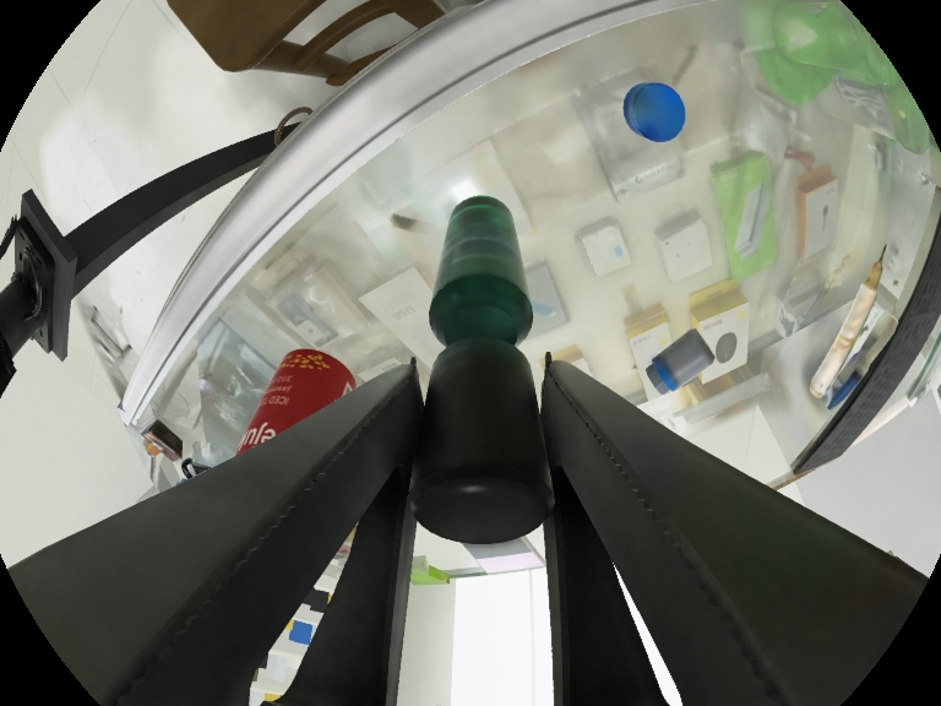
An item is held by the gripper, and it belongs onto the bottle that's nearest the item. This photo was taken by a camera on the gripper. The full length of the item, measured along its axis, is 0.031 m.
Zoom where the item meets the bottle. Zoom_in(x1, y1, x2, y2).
zoom_in(230, 190, 680, 640)
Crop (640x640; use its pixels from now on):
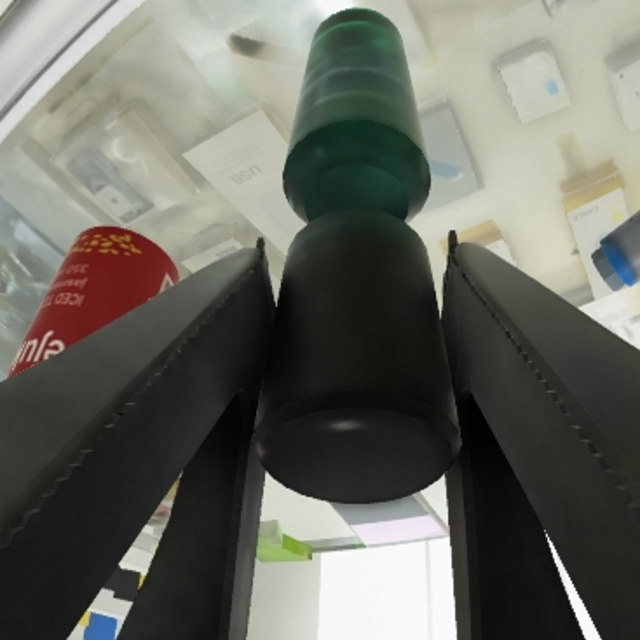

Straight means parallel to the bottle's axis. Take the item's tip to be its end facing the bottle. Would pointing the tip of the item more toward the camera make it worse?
No

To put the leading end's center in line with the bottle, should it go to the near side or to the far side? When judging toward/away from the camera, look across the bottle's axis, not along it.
far side

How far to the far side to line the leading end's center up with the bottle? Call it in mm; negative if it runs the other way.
4.9
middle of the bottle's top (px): (356, 207)
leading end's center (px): (357, 270)
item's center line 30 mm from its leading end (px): (356, 451)
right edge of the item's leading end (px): (429, 270)
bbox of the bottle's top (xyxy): [300, 160, 413, 248]
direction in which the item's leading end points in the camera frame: [0.03, -0.55, 0.84]
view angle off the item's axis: 37.6 degrees
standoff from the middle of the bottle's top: 20.5 mm
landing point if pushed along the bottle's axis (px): (357, 185)
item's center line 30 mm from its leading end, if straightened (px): (355, 471)
